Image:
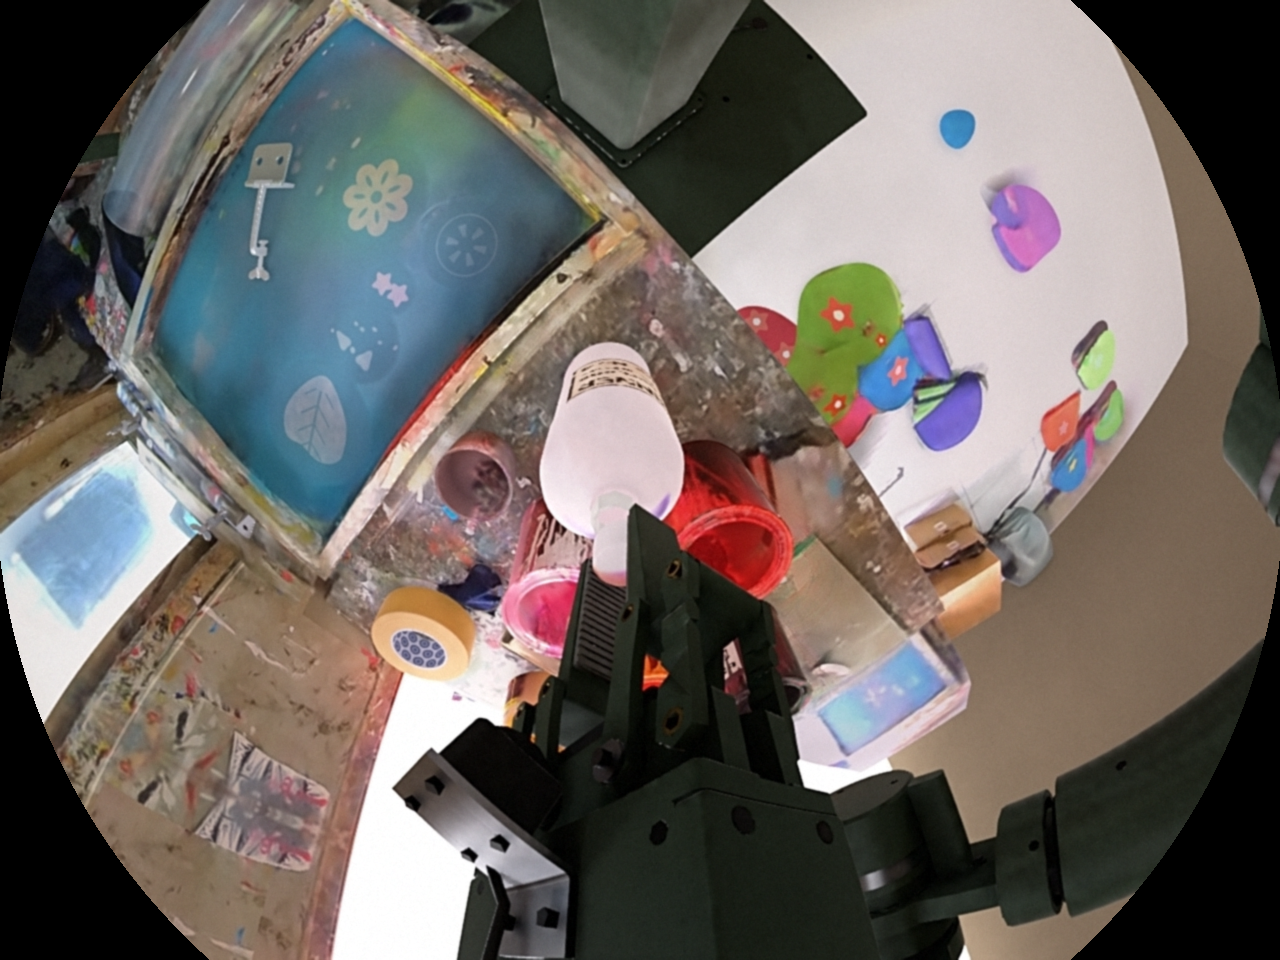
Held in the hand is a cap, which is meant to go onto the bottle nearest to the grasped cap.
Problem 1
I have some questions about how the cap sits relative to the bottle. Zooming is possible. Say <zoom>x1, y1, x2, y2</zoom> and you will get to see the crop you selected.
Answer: <zoom>560, 460, 680, 580</zoom>
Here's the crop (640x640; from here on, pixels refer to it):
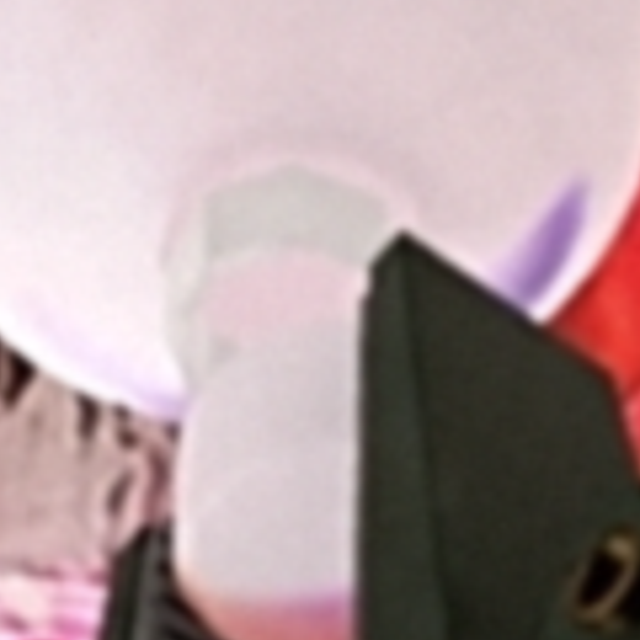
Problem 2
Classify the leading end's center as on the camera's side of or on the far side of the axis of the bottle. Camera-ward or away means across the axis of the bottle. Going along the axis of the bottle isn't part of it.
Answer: Far side
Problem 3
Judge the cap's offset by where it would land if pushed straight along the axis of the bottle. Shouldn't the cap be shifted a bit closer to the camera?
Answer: Yes
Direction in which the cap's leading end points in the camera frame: [-0.06, -0.44, 0.90]
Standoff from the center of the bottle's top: 5.6 mm
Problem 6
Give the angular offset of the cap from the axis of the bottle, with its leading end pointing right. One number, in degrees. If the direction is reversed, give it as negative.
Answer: 2
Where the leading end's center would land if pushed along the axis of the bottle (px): [333, 413]
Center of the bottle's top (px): [294, 343]
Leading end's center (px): [337, 450]
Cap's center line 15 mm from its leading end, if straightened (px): [347, 556]
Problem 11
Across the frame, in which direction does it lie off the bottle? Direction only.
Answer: right
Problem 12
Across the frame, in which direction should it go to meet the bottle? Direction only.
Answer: left
